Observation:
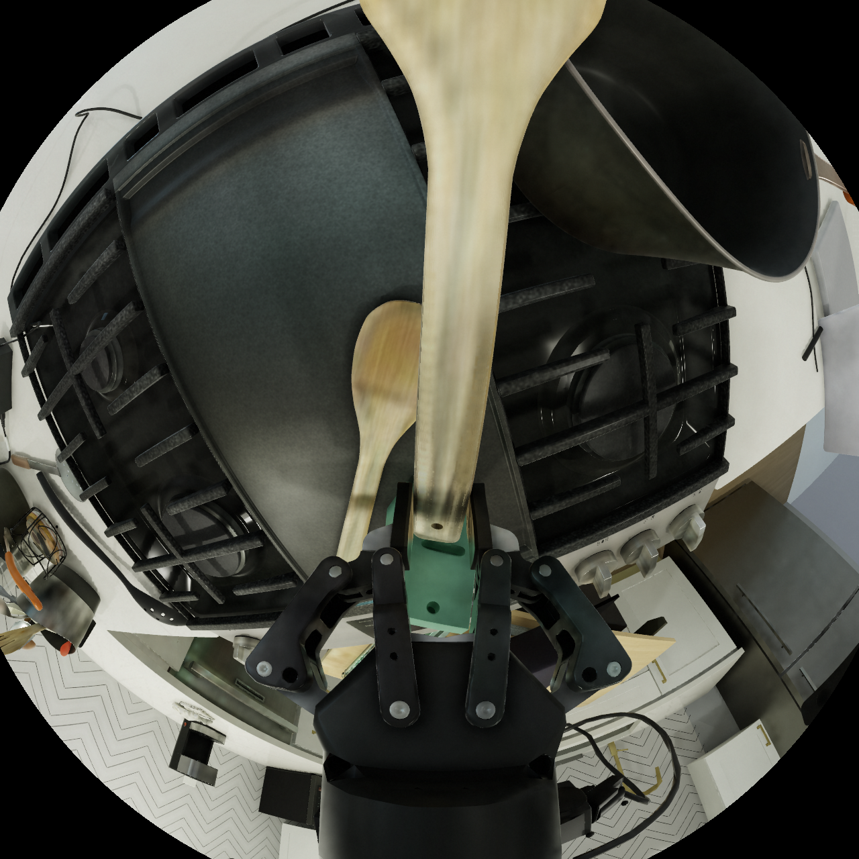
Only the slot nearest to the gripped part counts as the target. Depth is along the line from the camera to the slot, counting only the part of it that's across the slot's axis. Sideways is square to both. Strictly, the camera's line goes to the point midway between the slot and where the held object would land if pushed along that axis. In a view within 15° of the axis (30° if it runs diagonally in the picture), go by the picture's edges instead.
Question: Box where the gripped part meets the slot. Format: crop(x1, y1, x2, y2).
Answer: crop(360, 440, 510, 590)
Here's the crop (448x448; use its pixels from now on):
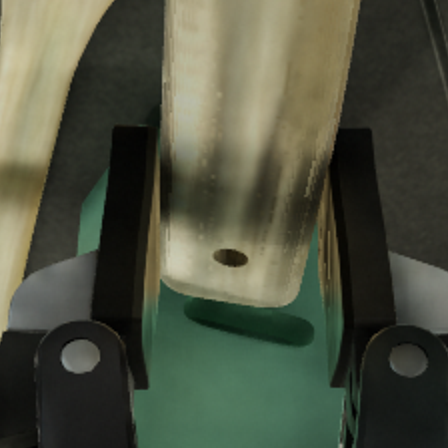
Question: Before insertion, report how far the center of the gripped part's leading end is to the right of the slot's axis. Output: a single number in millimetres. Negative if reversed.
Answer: -7
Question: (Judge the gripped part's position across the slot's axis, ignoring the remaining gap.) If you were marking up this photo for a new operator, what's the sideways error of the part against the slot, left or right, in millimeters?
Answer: Left, 7 mm
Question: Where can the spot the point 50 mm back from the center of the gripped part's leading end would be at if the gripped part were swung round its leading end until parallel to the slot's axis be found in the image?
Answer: [300, 140]
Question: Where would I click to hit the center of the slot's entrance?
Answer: [249, 321]
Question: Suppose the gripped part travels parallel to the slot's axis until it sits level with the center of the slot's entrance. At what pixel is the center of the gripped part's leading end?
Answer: [214, 315]
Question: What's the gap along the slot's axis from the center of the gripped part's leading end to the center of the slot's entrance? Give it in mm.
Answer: 12 mm
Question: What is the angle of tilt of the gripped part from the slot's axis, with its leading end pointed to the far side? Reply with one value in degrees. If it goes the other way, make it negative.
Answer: 8
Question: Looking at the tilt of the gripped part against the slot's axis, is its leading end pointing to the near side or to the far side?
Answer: far side
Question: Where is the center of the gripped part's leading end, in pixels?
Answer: [227, 288]
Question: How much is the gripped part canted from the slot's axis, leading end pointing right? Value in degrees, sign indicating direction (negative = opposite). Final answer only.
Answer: 8
